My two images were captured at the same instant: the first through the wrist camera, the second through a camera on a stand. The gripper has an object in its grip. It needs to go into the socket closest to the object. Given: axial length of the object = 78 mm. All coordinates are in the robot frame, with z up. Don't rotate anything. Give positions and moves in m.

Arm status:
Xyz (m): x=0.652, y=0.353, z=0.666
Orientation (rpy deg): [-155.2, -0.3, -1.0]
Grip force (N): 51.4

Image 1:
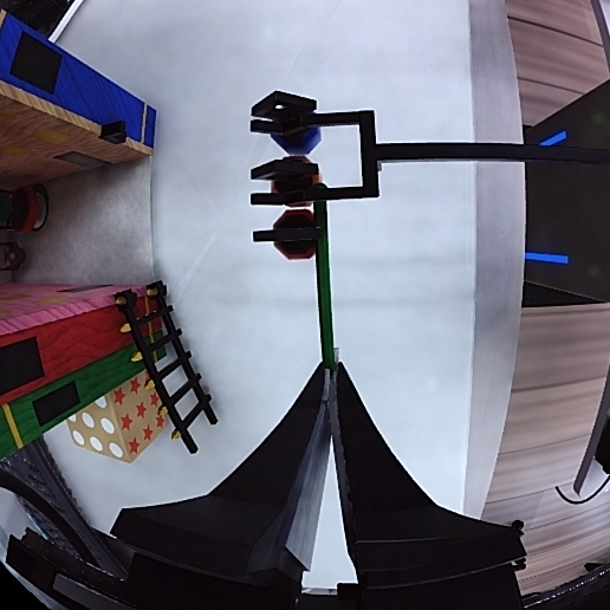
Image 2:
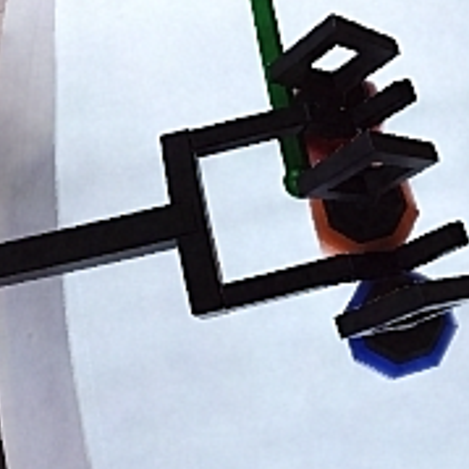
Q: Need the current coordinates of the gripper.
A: x=0.652, y=0.353, z=0.666
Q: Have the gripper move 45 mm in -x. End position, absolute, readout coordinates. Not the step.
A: x=0.607, y=0.353, z=0.666
